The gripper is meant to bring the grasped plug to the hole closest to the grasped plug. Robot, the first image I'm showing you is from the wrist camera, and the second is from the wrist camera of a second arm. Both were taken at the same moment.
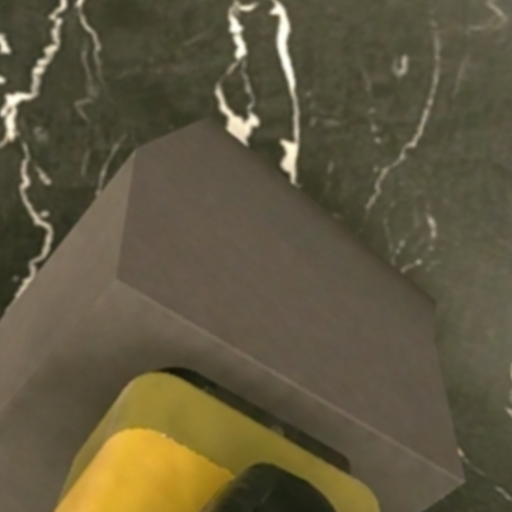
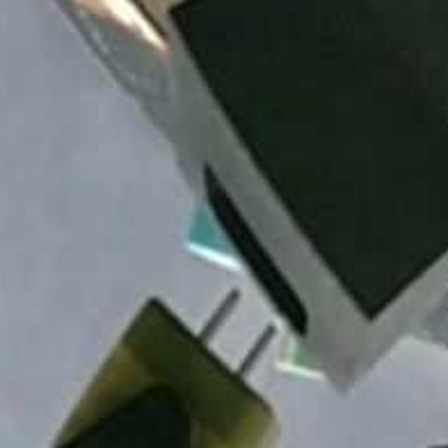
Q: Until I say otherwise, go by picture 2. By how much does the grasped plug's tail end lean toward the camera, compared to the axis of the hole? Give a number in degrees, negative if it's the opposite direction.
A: 1

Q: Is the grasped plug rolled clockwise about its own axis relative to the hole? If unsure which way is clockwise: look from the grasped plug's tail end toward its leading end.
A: no

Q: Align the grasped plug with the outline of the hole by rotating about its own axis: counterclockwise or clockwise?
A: clockwise

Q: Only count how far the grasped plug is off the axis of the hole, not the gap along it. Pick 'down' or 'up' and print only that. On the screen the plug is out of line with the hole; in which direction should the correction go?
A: up

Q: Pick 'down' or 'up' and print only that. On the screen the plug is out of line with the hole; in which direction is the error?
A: down

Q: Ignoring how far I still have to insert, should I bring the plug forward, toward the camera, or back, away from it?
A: I should bring it forward.
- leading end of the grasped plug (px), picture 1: [237, 414]
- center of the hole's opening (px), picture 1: [220, 457]
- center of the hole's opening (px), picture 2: [252, 253]
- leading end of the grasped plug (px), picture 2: [256, 309]
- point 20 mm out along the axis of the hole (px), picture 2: [189, 310]
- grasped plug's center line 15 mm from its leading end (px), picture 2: [220, 359]
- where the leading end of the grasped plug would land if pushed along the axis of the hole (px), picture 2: [269, 297]
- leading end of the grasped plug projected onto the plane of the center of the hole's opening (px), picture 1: [237, 395]

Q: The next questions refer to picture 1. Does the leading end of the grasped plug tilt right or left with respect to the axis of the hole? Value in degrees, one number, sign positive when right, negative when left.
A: 7

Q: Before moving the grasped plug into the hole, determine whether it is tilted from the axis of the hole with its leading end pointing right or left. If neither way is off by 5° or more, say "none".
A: right
